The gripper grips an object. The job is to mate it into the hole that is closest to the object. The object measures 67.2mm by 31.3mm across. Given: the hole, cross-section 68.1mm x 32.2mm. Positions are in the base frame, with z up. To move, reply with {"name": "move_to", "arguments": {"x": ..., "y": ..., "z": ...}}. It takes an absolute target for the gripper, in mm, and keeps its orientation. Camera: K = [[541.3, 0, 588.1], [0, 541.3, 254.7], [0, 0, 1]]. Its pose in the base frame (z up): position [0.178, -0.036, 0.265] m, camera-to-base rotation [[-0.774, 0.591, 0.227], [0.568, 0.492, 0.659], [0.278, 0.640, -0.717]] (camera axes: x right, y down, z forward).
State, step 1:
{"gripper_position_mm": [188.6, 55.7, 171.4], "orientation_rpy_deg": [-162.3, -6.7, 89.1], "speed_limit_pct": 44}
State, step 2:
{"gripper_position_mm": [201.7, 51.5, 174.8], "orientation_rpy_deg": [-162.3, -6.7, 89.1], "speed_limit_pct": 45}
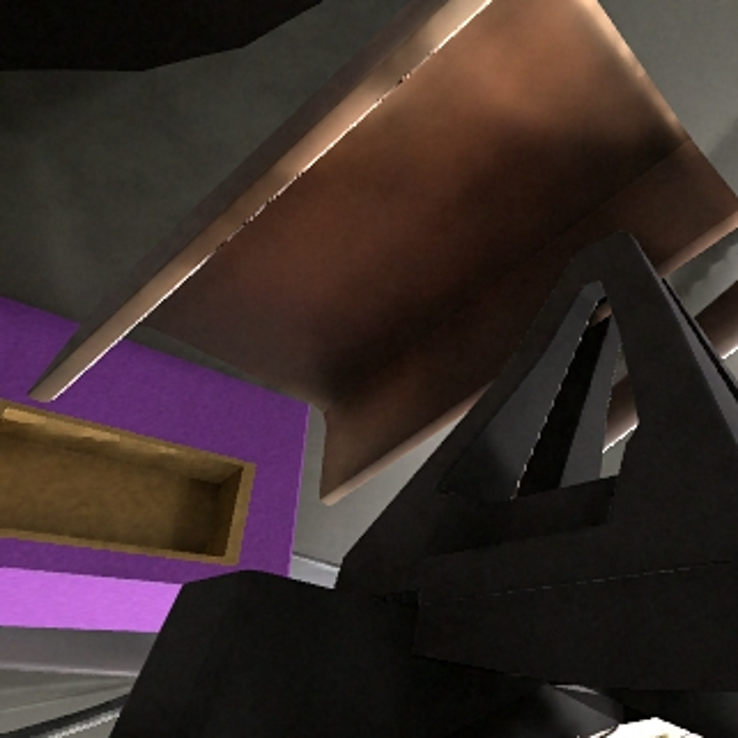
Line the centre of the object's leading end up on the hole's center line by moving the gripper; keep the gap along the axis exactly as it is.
{"name": "move_to", "arguments": {"x": 201.7, "y": 59.2, "z": 159.5}}
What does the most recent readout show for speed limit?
45%
